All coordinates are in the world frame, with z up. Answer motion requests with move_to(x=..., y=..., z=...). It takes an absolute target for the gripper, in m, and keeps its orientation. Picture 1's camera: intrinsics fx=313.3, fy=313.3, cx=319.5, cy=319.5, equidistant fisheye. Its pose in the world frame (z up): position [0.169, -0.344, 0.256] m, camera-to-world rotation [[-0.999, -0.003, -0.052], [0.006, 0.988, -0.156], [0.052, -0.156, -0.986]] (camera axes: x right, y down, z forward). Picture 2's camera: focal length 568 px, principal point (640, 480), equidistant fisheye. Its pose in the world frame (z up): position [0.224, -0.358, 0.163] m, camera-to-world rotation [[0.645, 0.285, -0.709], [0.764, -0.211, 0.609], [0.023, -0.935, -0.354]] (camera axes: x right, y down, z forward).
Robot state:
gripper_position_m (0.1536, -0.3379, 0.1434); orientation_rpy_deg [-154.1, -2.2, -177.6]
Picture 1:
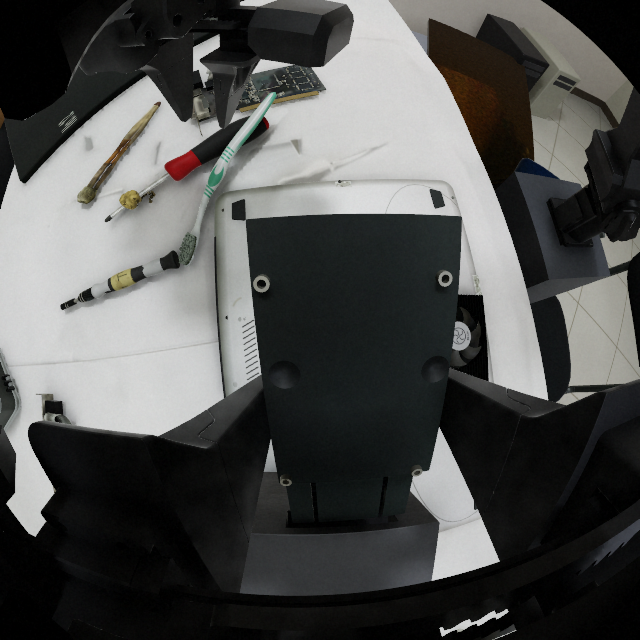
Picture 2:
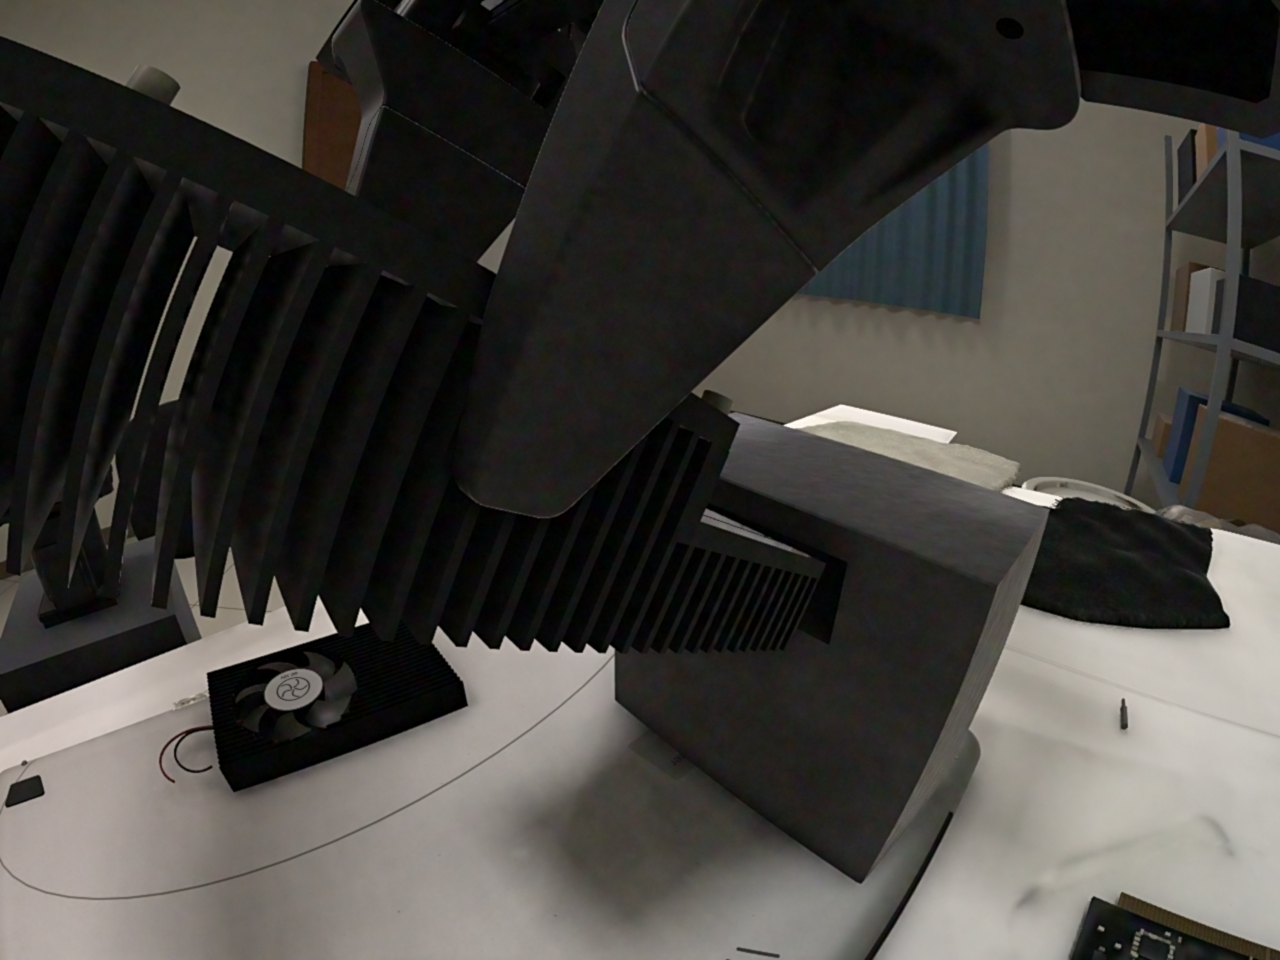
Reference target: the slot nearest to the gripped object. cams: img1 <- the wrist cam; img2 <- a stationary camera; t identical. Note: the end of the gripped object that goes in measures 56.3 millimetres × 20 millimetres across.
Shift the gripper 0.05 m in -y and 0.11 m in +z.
move_to(x=0.1536, y=-0.3879, z=0.2534)
